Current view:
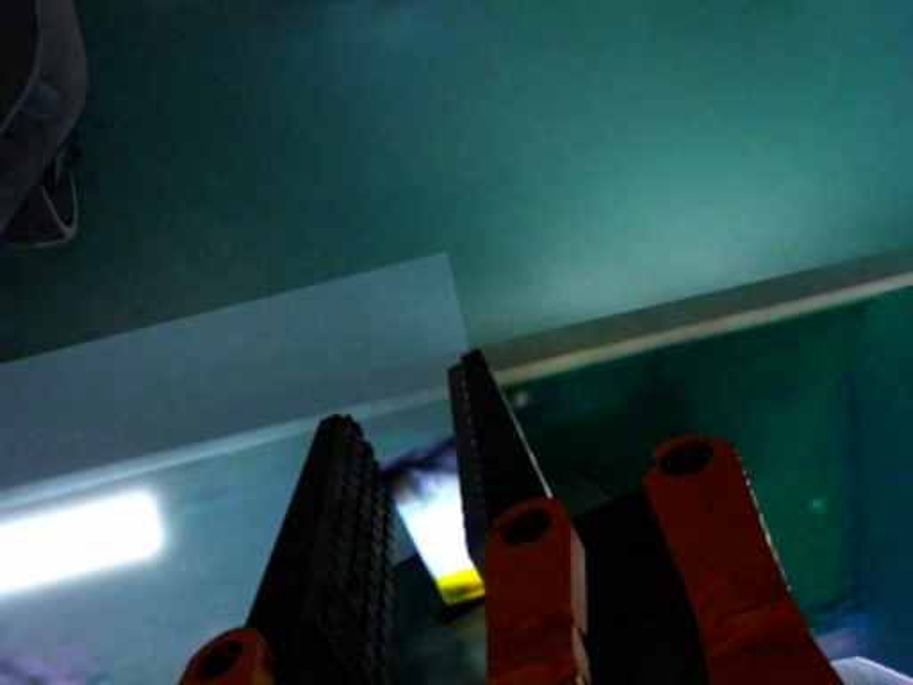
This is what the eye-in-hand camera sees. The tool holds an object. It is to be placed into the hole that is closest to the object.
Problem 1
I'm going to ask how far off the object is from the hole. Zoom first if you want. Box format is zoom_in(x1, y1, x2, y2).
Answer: zoom_in(340, 400, 620, 680)
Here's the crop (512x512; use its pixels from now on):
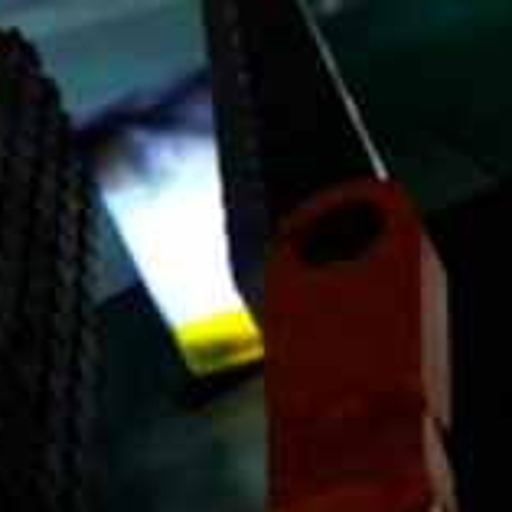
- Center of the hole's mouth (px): x=260, y=358
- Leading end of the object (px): x=281, y=348
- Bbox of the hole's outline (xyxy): [170, 305, 350, 412]
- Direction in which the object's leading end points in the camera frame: [0.43, 0.89, 0.18]
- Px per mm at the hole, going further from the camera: 4.7
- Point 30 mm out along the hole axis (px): x=151, y=127
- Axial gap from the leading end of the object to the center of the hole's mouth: 1.2 mm
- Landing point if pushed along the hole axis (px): x=285, y=356
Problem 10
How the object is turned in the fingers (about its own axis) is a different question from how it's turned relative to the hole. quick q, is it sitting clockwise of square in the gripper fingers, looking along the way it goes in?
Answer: yes
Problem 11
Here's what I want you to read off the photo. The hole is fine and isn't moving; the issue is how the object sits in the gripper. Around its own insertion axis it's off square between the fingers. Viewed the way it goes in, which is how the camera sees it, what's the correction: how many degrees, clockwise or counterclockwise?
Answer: 14 degrees counterclockwise
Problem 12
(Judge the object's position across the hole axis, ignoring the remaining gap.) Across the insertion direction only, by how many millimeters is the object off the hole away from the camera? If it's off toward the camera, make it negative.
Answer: -2.0 mm
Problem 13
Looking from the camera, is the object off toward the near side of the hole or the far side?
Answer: Near side
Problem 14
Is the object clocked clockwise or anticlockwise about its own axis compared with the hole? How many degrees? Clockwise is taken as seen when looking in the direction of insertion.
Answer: 30° clockwise
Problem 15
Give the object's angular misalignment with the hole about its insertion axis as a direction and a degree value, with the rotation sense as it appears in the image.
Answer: clockwise 30 deg
